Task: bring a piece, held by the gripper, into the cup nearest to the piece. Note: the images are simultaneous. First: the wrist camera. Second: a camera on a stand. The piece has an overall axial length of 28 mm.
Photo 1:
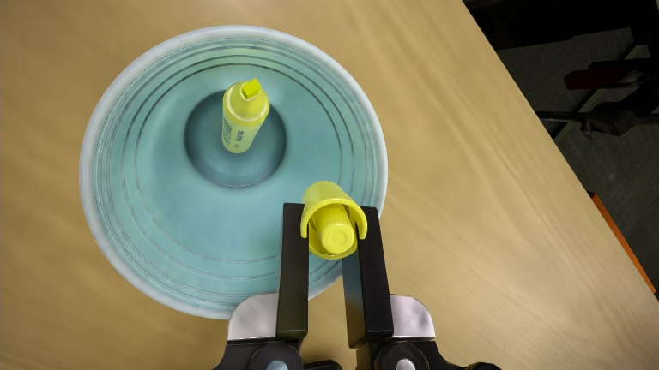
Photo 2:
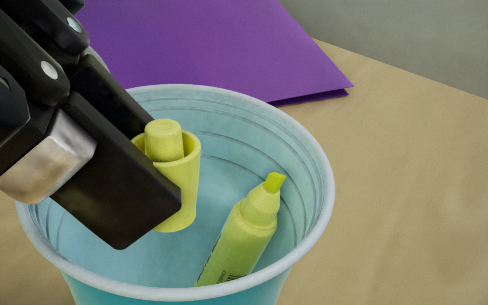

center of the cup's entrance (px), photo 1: (253, 189)
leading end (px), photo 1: (323, 201)
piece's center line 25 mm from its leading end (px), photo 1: (335, 234)
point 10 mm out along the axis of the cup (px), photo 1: (256, 198)
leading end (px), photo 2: (169, 215)
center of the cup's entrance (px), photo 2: (180, 165)
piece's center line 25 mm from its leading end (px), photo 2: (163, 136)
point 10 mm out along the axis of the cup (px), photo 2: (180, 140)
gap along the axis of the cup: 2.4 mm
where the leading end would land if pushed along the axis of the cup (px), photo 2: (169, 221)
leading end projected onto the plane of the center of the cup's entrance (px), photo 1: (321, 199)
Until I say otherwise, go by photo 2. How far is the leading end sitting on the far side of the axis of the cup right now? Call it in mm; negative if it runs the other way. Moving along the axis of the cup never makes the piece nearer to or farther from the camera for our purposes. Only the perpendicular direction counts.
-23.2
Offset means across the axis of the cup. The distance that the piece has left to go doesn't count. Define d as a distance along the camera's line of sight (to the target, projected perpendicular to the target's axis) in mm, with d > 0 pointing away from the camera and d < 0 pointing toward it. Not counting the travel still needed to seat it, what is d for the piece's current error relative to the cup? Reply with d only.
-23.2
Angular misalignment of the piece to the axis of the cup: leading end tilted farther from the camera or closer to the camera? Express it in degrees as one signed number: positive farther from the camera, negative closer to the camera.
-9
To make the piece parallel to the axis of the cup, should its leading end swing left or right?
left
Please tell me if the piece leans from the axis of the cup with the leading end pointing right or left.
right
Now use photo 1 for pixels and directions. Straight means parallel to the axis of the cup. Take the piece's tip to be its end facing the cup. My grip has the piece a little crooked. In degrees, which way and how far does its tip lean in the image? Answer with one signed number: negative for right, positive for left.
-9°
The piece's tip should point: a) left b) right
a
